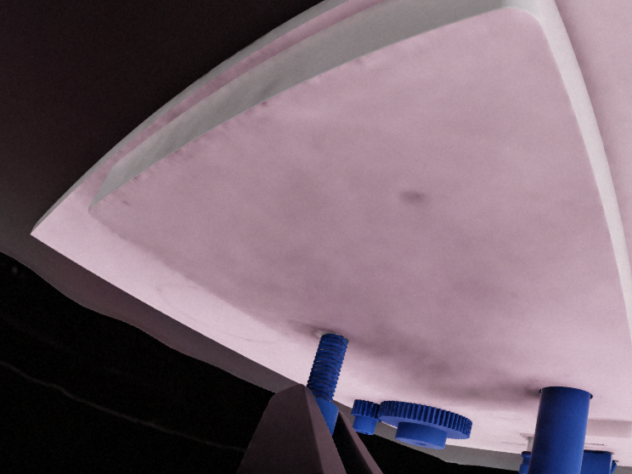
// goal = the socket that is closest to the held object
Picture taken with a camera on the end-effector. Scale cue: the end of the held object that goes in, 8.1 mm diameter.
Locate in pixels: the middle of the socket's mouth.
[334, 337]
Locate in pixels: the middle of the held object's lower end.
[334, 340]
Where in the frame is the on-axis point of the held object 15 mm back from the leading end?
[321, 387]
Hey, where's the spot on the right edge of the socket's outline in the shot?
[348, 342]
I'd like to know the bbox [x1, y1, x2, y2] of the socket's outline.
[319, 331, 348, 343]
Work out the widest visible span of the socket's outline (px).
30 px
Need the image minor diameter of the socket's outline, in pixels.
8 px
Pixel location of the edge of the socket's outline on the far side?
[333, 341]
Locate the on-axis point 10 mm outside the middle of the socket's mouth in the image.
[325, 369]
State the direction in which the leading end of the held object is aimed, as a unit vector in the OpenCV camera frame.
[0.19, -0.83, 0.53]
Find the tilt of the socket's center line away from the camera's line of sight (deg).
73.8°
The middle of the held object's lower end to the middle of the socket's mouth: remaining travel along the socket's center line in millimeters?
1.5 mm
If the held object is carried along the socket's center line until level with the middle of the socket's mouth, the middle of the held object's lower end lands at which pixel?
[335, 335]
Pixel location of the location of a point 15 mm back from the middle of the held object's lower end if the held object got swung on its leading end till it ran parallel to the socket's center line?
[320, 389]
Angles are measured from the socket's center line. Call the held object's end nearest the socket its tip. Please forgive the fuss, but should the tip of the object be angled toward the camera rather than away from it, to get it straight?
Yes
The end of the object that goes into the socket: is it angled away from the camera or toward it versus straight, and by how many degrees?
Away from the camera, 10.8°
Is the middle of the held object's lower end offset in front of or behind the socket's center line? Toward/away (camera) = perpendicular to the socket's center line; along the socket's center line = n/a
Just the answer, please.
In front
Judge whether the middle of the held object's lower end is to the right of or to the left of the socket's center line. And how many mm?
Right, 0.3 mm
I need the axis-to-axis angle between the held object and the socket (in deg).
10.8°
